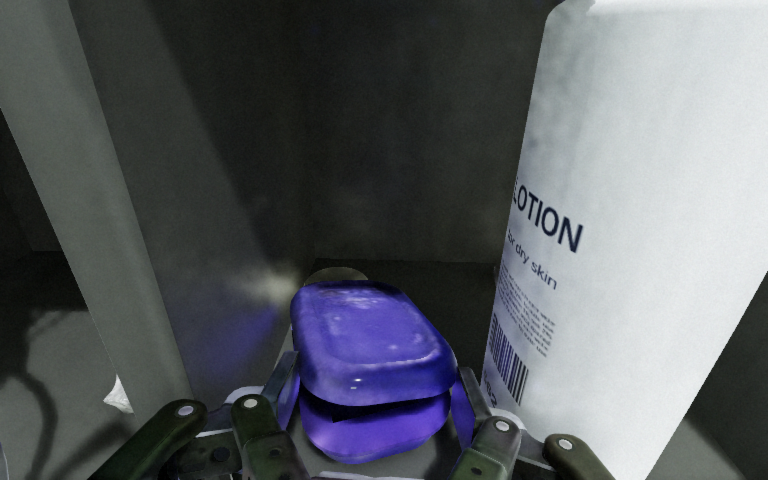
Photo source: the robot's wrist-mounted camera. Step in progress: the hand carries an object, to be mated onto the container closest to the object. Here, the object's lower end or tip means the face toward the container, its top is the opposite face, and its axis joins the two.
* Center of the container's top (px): [362, 353]
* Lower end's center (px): [363, 333]
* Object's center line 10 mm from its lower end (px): [365, 316]
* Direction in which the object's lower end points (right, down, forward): [-0.09, 0.96, 0.25]
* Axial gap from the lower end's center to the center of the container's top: 15 mm
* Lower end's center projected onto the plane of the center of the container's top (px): [363, 354]
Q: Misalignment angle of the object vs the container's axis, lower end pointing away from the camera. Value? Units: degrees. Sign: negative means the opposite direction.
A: -13
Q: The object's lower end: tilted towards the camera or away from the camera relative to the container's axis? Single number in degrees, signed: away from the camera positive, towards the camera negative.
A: -13
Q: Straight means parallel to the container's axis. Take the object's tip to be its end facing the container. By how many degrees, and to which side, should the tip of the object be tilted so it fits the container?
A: 5° to the right
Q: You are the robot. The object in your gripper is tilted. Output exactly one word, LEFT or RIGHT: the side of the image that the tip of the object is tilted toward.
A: LEFT
